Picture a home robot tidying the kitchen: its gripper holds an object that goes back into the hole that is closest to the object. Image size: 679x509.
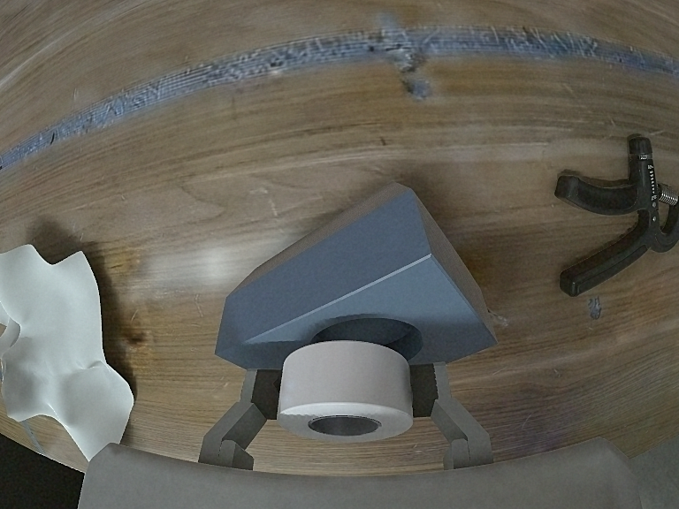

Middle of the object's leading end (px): (346, 371)
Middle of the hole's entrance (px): (366, 349)
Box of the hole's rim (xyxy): [308, 317, 423, 372]
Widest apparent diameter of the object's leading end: 125 px
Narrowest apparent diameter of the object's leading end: 55 px
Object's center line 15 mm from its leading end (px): (345, 404)
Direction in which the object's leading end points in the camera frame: [0.03, -0.70, 0.71]
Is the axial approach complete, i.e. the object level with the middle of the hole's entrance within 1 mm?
No
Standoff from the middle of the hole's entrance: 14.7 mm
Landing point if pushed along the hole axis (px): (345, 341)
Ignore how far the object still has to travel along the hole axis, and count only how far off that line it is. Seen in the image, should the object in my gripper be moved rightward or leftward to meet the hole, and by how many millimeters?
Rightward, 9.6 mm
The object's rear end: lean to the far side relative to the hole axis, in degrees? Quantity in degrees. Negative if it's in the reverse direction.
-2
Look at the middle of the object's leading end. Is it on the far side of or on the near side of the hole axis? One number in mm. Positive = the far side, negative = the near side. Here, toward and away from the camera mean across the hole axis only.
-8.3
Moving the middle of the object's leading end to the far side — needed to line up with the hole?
Yes
